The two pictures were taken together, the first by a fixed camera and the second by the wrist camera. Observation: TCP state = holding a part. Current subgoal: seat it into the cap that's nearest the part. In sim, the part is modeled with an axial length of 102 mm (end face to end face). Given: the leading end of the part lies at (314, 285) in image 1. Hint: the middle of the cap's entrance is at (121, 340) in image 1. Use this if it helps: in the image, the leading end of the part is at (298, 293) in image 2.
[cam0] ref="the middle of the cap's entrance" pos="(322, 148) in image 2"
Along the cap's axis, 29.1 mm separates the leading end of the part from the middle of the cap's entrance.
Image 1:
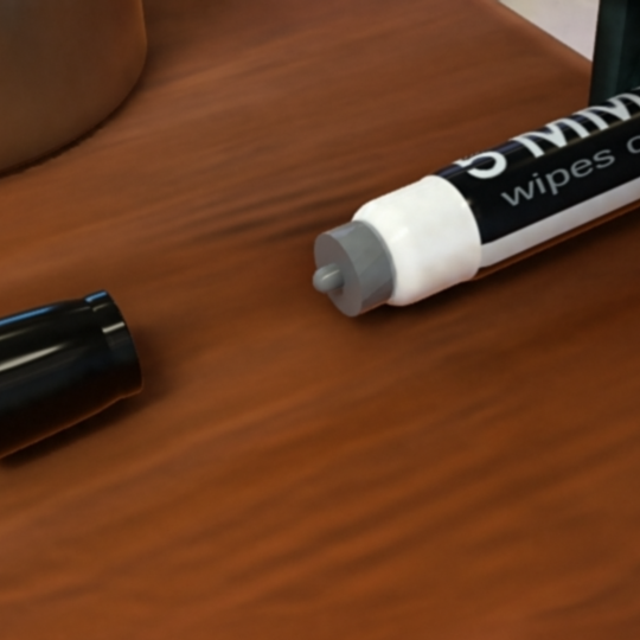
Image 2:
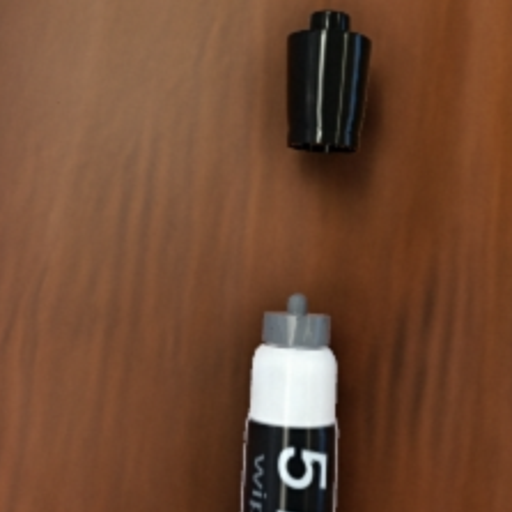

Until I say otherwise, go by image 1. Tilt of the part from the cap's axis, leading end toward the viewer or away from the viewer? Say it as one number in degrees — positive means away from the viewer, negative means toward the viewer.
1

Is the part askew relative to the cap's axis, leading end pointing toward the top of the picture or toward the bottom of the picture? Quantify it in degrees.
2 degrees down

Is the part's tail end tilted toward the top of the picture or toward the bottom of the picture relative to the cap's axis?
up

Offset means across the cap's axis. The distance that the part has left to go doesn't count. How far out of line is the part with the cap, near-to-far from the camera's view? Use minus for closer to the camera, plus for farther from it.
-2.3 mm

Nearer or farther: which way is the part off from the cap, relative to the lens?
Nearer
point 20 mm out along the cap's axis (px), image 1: (248, 292)
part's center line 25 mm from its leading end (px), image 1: (456, 224)
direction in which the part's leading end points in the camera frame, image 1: [-0.89, 0.39, -0.23]
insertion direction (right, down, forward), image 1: [-0.90, 0.35, -0.24]
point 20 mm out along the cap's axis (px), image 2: (317, 248)
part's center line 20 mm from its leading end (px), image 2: (293, 401)
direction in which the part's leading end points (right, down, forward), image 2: [0.05, -0.97, 0.24]
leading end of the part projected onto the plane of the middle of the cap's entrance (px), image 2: (307, 147)
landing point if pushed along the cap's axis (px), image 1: (130, 354)

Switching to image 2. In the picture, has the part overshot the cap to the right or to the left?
It has overshot to the left.

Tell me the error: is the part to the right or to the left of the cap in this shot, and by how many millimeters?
To the left, 3.2 millimeters
